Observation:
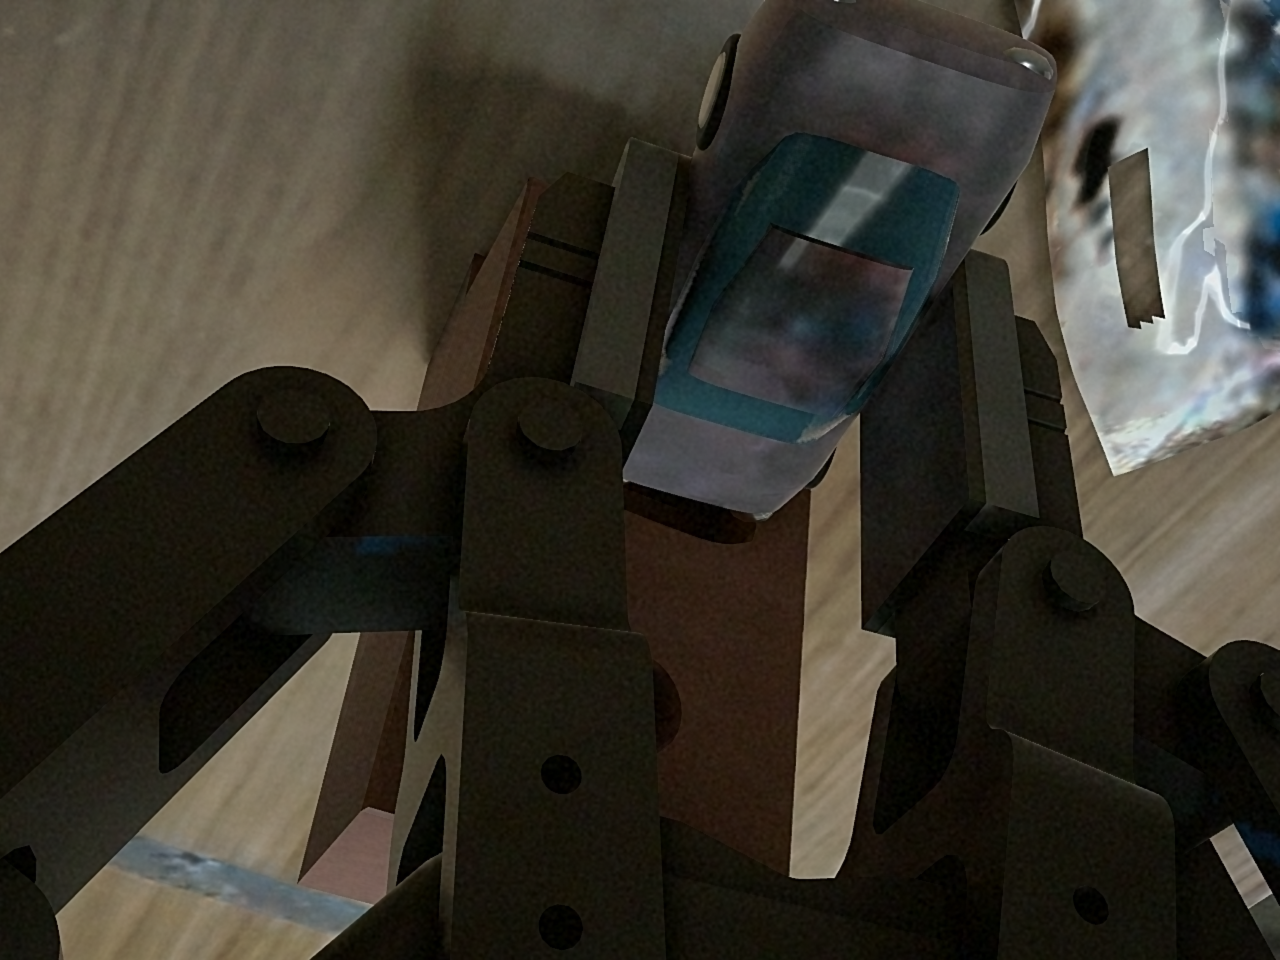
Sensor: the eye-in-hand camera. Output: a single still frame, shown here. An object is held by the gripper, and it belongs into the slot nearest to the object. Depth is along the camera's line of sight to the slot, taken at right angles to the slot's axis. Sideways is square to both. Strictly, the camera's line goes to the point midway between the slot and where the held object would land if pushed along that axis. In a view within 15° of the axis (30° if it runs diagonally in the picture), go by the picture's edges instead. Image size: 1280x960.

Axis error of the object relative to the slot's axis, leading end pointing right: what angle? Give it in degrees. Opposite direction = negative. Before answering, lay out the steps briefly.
Leading end at [676, 487]
50 mm back along its center line: [828, 202]
If it were straight, that would be at [901, 241]
The difference has a component of 79.9 px left
At about 10.11 px/mm, that's 79.9 / 10.11 = 7.9 mm
Its back end leans asin(7.9 / 50) = 9° that way, so its leading end points right
Answer: +9
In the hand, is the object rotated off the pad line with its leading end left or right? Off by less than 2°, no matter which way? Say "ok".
ok
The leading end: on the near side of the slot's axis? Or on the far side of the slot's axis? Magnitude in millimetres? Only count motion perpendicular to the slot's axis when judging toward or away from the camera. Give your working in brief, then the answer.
Leading end at [676, 487], slot at [661, 480]
Gap along the axis ≈ 10.6 mm
Pushed straight in, it lands at [641, 525]
Its miss has a component of 46.8 px to the near side
Scale that way ≈ 5.56 px/mm
Offset = 46.8 / 5.56 = 8.4 mm
Answer: near side, 8.4 mm
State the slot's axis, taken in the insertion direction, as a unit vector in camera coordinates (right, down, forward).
[-0.42, 0.49, 0.76]
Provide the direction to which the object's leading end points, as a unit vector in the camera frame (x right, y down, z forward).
[-0.28, 0.57, 0.78]
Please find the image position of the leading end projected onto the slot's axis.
[696, 441]
